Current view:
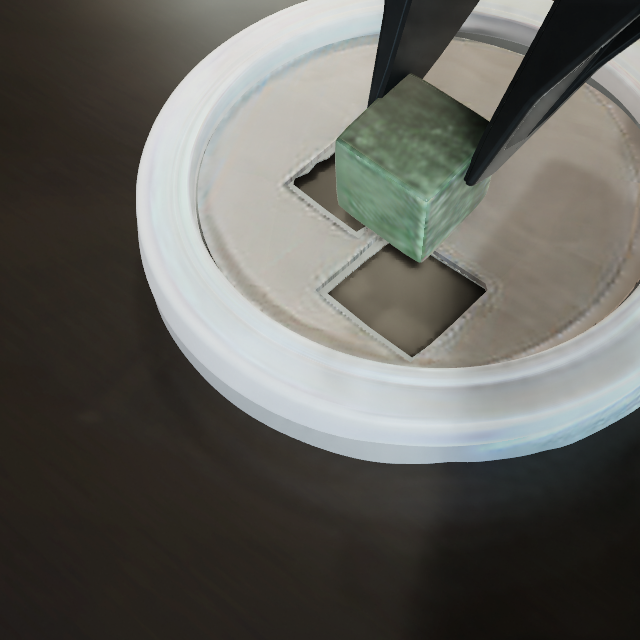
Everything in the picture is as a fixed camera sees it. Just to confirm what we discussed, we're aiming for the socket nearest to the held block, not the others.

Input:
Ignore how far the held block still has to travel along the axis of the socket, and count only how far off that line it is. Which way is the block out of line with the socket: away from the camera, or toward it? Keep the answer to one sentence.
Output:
It is out of line away from the camera.
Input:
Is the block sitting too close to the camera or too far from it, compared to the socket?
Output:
Too far
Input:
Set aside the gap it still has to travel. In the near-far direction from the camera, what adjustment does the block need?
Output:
Move it nearer the camera.
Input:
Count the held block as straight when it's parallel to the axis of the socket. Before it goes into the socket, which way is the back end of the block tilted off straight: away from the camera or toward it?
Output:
The back end is tilted 8° toward the camera.
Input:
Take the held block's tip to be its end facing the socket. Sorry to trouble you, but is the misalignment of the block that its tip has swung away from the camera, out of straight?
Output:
Yes
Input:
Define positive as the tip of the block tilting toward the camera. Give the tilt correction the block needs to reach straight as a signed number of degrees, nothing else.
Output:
8
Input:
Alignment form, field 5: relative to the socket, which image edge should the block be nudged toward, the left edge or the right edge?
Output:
Left edge
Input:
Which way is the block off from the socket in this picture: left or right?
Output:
right
